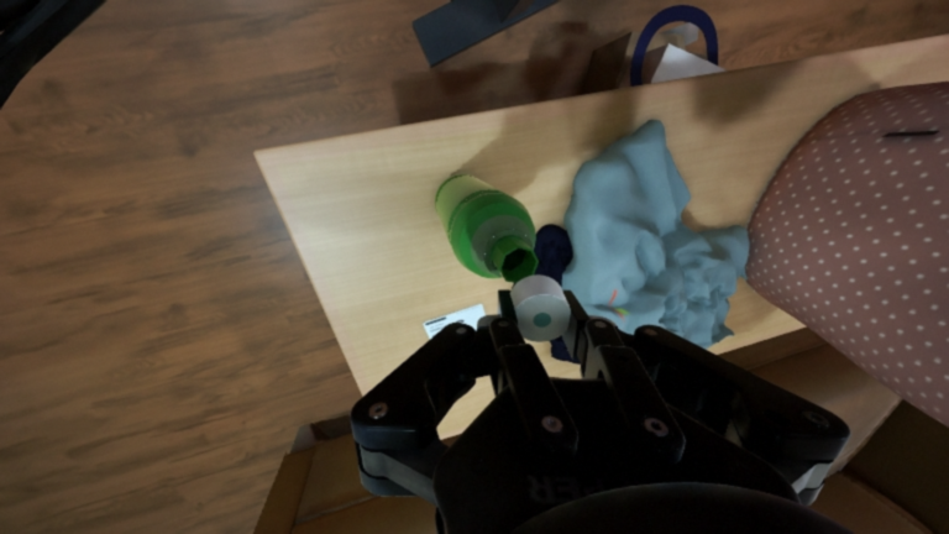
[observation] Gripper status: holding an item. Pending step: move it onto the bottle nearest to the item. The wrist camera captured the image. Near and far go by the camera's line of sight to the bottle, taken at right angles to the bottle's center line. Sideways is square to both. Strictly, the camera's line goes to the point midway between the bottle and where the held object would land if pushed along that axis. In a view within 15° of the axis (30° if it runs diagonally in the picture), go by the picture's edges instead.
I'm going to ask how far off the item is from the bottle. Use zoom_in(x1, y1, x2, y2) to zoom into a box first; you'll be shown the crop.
zoom_in(460, 210, 590, 340)
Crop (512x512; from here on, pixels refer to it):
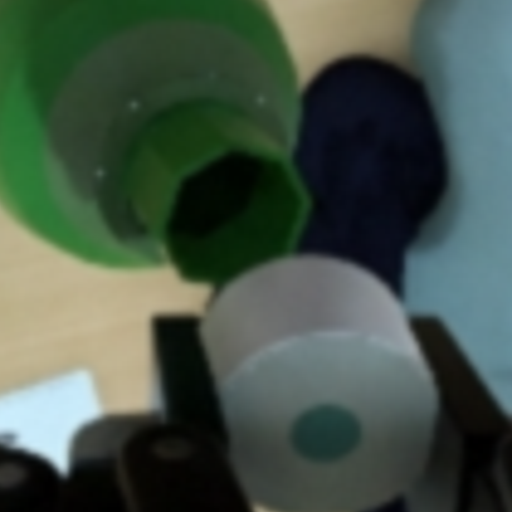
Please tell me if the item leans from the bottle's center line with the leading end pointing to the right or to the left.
right
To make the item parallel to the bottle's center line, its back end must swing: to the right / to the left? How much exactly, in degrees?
13° right
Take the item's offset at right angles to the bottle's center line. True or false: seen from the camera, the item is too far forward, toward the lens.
False
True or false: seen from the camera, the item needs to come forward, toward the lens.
True
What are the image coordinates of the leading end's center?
(299, 344)
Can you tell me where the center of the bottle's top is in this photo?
(234, 217)
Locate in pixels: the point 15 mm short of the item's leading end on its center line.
(317, 407)
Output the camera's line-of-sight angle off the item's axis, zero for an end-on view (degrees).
35
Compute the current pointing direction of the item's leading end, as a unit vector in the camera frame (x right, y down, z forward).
[0.02, -0.46, 0.89]
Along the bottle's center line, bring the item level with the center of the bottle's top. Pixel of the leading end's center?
(259, 295)
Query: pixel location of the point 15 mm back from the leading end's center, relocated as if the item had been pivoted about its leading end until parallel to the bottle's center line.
(344, 399)
